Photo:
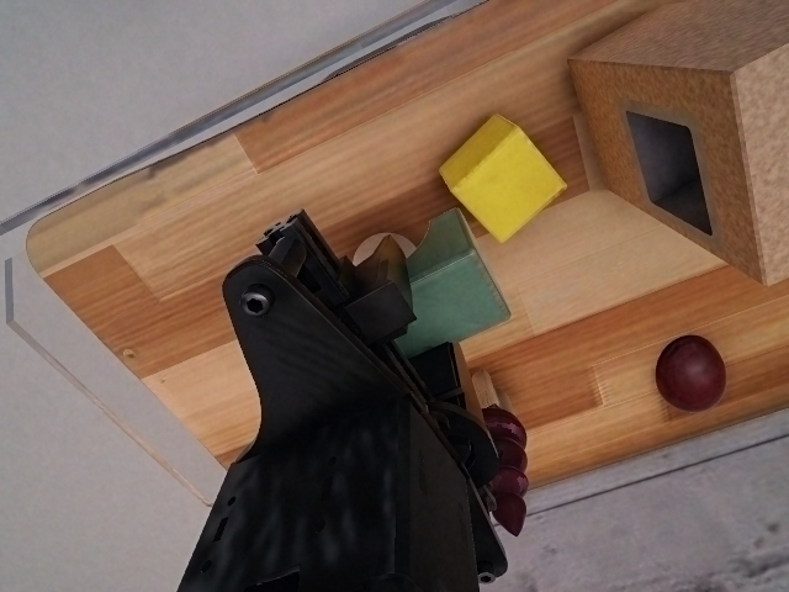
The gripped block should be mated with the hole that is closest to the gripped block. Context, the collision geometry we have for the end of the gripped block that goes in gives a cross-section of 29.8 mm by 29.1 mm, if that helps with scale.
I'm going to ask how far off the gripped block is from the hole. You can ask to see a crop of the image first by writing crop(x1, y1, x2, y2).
crop(309, 0, 789, 480)
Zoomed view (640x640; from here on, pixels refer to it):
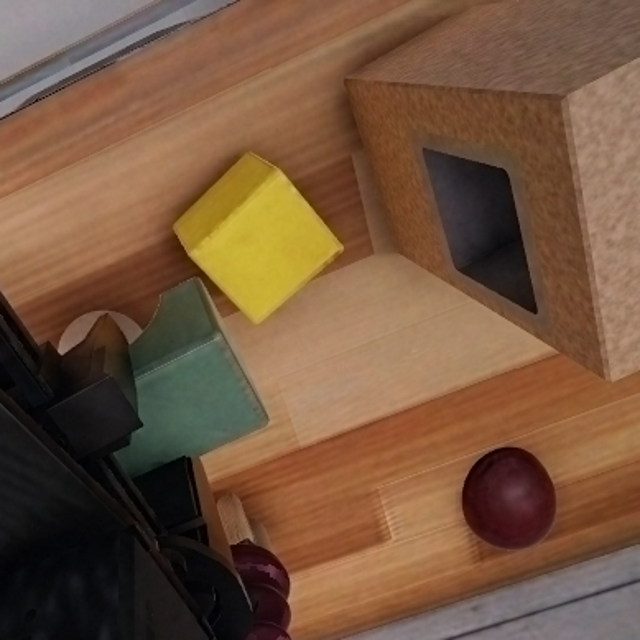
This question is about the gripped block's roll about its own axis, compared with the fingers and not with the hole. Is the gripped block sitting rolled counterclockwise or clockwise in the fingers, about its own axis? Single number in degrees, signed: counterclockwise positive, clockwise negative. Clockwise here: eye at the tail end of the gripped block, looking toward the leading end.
-8
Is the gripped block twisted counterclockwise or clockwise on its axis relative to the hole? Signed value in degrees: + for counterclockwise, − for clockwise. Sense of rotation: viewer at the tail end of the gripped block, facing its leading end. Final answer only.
-6
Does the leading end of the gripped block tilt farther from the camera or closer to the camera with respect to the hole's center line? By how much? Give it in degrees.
Closer, 3°
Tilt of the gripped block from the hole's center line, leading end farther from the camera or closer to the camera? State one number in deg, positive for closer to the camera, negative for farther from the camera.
3
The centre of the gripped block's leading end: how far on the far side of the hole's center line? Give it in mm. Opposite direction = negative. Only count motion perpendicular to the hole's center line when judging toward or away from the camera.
4
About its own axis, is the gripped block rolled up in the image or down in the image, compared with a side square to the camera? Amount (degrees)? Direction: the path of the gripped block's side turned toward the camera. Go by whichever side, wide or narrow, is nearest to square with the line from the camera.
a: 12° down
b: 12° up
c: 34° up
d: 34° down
d
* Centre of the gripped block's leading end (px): [234, 347]
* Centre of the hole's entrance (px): [476, 227]
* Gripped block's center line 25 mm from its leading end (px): [142, 393]
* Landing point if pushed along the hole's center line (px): [468, 229]
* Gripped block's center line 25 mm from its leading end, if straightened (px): [141, 393]
